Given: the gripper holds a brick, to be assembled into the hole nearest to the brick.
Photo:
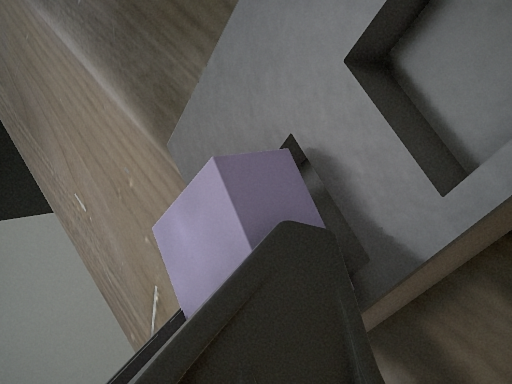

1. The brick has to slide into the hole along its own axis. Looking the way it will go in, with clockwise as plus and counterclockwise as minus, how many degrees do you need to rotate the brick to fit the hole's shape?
-8°
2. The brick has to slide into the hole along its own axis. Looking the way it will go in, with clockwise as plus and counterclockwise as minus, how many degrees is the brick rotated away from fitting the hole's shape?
+8°
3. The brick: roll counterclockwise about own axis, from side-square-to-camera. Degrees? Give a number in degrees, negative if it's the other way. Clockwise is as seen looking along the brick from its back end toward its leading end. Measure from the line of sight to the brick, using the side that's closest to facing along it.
15
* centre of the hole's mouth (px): [290, 235]
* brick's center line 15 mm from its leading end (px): [222, 261]
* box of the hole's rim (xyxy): [230, 132, 370, 330]
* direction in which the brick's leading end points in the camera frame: [0.78, -0.13, 0.61]
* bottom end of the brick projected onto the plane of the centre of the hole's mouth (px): [292, 243]
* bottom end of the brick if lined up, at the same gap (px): [276, 238]
